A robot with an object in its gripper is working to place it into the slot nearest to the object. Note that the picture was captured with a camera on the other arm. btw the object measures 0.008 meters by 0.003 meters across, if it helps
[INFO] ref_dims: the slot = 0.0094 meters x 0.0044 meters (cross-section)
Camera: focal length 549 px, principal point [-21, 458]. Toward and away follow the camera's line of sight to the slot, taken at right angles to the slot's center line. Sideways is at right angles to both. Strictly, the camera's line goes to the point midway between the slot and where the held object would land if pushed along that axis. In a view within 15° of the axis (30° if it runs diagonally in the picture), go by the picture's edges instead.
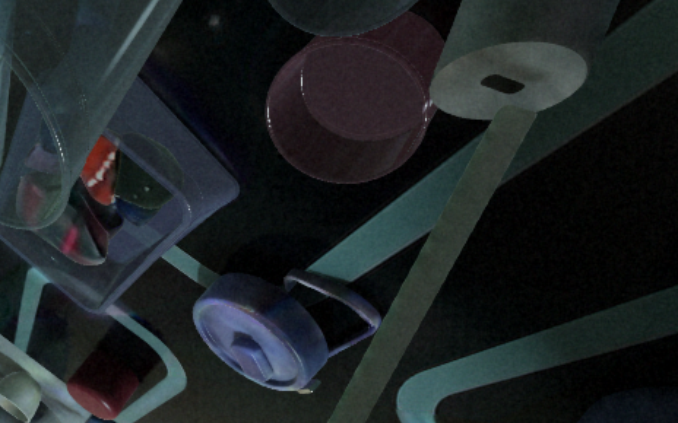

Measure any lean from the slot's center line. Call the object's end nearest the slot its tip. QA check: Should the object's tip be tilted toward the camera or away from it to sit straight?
The tip should be tilted 4° away from the camera.

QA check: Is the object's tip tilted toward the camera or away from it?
The tip is tilted 4° toward the camera.

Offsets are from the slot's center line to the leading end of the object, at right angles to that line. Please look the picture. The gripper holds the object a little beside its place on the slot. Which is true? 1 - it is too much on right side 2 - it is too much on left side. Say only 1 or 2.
1

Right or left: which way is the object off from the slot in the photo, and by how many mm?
Right, 5 mm

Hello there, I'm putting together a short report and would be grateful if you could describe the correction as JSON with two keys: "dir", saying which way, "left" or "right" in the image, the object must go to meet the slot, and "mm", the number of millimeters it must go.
{"dir": "left", "mm": 5}

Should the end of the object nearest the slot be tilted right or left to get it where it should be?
left

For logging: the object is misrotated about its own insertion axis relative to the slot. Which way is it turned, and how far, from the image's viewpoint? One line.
counterclockwise 10 degrees

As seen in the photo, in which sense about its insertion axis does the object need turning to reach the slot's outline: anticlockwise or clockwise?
clockwise

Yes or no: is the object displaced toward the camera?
Yes

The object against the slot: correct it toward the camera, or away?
away

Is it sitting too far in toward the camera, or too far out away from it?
Too far in toward the camera
